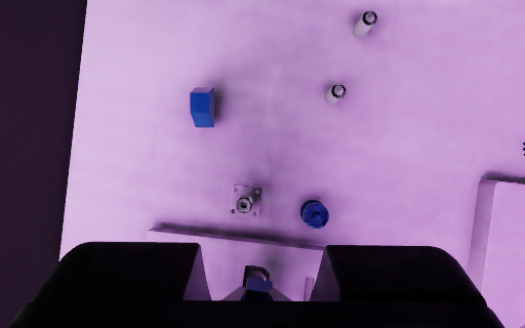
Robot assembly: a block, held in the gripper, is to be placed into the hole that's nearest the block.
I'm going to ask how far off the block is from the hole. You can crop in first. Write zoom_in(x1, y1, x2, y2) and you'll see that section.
zoom_in(200, 218, 310, 328)
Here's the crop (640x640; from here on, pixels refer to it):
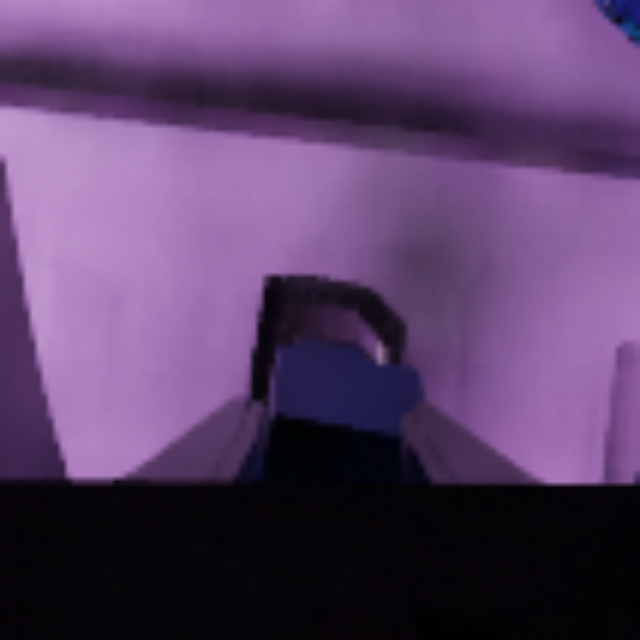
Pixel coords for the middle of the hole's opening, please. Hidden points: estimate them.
(327, 403)
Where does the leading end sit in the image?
(326, 435)
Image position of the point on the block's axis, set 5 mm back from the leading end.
(326, 457)
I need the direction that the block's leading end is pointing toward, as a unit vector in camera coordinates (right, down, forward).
[-0.02, 0.02, 1.00]
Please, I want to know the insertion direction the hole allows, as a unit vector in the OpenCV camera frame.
[-0.01, -0.02, 1.00]
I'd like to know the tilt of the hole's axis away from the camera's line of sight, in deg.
21
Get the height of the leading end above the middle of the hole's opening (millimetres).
12
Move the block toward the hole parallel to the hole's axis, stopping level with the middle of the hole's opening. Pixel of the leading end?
(327, 382)
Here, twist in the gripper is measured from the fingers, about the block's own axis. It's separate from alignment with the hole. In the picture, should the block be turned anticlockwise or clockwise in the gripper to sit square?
anticlockwise
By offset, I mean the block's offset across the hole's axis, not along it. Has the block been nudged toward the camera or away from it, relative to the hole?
Toward it
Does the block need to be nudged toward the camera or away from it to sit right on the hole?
Away from it
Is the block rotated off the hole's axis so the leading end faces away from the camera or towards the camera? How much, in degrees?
2° away
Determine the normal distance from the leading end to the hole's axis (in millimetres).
2
